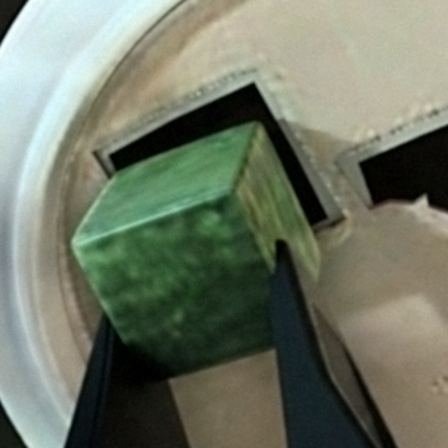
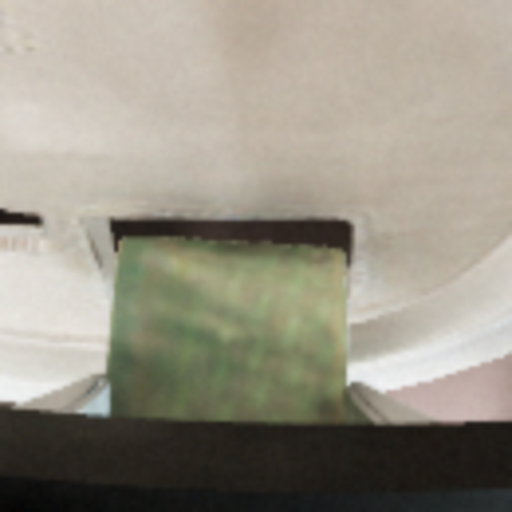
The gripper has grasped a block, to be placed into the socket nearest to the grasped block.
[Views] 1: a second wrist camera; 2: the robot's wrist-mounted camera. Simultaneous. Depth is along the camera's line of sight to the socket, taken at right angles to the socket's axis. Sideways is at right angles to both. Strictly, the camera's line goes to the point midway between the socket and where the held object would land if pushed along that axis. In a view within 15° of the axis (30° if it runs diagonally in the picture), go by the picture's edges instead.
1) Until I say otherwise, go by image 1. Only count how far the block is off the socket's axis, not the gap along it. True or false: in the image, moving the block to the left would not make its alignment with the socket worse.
True
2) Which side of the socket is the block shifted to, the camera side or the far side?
The far side, 3 mm.
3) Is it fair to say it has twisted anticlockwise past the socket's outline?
No
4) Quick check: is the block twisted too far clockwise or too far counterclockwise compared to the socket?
clockwise
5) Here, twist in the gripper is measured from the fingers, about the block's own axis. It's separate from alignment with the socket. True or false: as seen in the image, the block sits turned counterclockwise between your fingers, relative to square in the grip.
False
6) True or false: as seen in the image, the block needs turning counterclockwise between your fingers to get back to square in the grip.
True
